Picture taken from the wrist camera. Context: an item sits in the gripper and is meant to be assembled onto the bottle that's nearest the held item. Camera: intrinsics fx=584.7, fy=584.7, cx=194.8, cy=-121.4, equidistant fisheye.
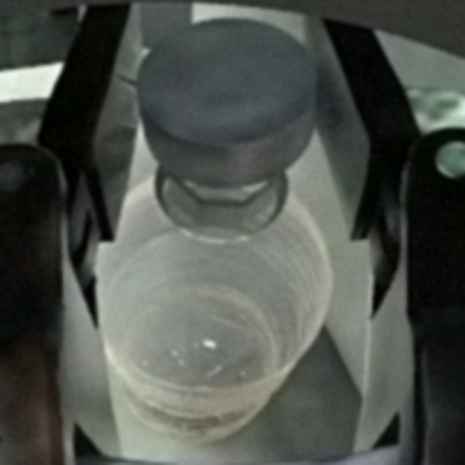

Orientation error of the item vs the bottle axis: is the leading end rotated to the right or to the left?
Right

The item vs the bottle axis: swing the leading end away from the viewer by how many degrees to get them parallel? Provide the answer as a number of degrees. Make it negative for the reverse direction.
1

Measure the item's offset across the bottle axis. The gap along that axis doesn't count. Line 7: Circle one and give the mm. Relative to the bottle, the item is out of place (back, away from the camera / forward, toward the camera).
Forward, toward the camera, 5.3 mm

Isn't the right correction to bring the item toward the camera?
No

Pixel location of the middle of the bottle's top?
x=224, y=161

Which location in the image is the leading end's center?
x=228, y=120

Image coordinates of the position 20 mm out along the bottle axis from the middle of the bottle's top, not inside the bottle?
x=231, y=94

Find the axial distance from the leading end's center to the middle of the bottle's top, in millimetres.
19.6 mm

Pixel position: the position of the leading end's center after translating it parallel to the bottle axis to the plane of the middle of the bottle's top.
x=221, y=183

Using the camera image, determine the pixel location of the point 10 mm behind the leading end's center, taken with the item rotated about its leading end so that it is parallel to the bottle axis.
x=233, y=79
